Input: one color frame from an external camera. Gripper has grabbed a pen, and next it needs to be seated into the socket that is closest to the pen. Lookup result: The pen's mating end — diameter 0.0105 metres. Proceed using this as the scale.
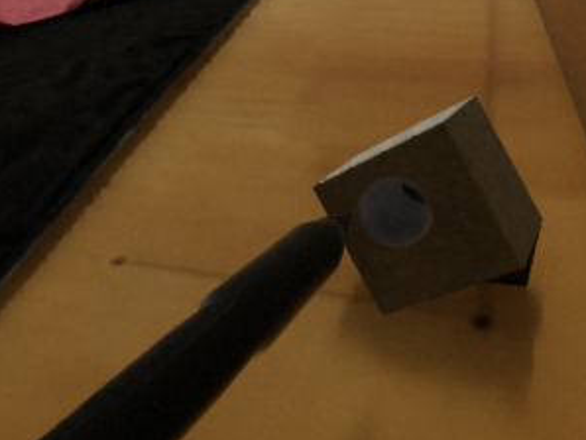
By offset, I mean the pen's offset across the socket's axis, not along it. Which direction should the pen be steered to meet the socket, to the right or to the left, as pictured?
It should be steered to the right.
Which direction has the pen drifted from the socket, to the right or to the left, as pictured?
It has drifted to the left.
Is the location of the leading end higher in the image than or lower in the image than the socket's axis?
higher
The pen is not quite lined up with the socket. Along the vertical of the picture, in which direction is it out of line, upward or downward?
Upward
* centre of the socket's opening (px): (393, 212)
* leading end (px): (347, 217)
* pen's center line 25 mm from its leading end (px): (297, 265)
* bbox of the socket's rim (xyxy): [361, 180, 427, 243]
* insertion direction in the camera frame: [0.53, -0.31, 0.79]
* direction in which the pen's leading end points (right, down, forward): [0.52, -0.32, 0.79]
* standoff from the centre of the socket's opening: 18.2 mm
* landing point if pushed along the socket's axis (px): (376, 191)
